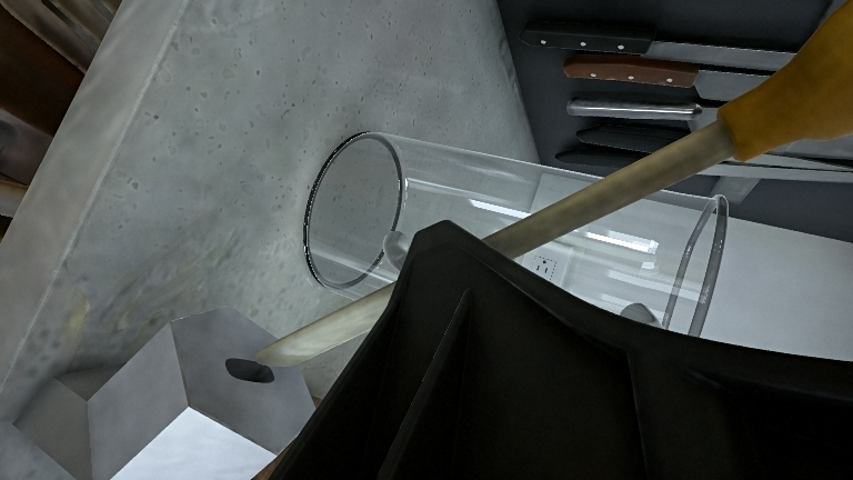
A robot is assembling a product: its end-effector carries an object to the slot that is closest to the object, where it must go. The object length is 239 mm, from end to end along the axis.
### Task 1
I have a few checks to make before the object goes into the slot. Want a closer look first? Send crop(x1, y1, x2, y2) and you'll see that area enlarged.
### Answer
crop(130, 140, 390, 400)
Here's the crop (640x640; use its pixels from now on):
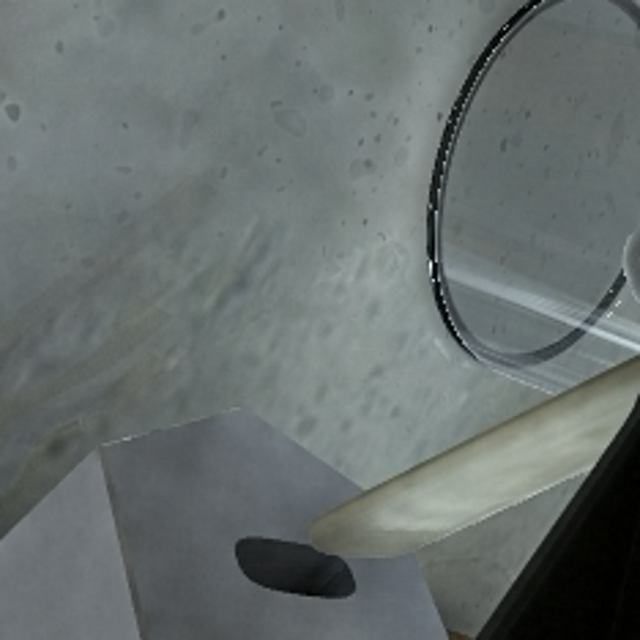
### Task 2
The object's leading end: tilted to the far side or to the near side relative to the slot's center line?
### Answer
Far side
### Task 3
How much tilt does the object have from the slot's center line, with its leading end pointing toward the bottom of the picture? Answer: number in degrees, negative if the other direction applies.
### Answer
-11
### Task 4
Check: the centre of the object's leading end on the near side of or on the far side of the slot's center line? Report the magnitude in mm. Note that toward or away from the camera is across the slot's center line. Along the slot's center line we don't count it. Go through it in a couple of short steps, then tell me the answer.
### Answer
Leading end at (352, 541), slot at (298, 568)
Gap along the axis ≈ 7.5 mm
Pushed straight in, it lands at (316, 573)
Its miss has a component of 9.7 px to the far side
Scale that way ≈ 4.19 px/mm
Offset = 9.7 / 4.19 = 2.3 mm
Answer: 2.3 mm to the far side
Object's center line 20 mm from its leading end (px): (444, 496)
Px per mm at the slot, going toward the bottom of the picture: 7.0
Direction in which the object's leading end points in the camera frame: [-0.78, 0.43, 0.46]
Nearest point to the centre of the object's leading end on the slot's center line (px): (334, 535)
